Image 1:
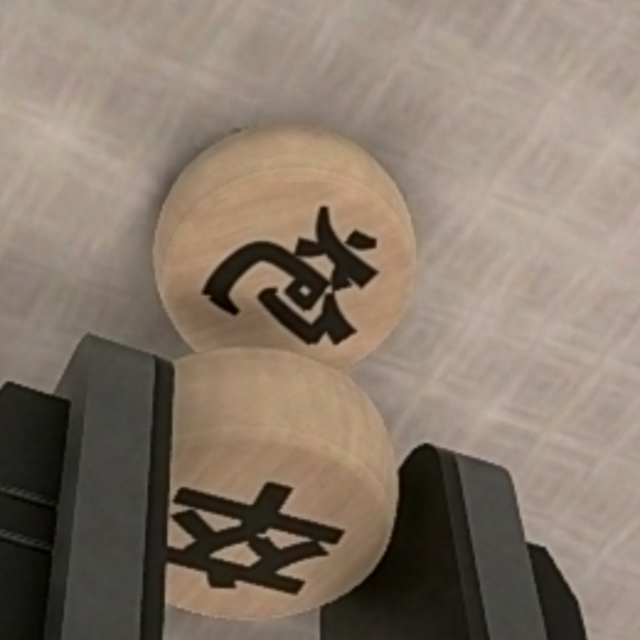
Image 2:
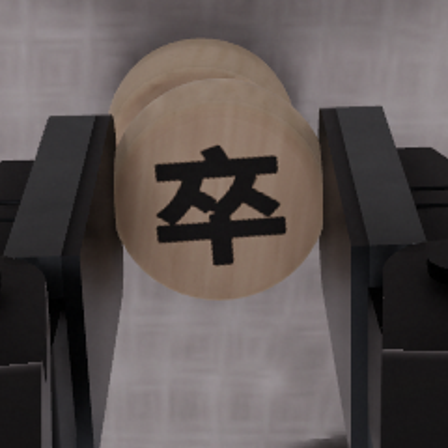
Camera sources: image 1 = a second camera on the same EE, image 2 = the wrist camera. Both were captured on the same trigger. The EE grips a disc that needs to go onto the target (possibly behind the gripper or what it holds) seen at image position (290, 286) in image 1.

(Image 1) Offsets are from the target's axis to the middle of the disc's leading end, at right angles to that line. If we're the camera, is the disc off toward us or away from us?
away from us

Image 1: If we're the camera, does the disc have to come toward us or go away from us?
toward us

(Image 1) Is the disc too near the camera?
No

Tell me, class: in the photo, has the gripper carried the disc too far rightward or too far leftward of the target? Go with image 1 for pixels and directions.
It has carried it too far leftward.

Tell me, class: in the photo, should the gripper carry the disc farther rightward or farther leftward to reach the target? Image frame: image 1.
It should carry it farther rightward.

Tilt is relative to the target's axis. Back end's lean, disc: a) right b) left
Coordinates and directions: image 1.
b

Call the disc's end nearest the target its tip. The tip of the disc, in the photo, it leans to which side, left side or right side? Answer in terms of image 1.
right

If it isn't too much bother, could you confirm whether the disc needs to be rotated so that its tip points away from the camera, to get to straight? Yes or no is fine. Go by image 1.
Yes
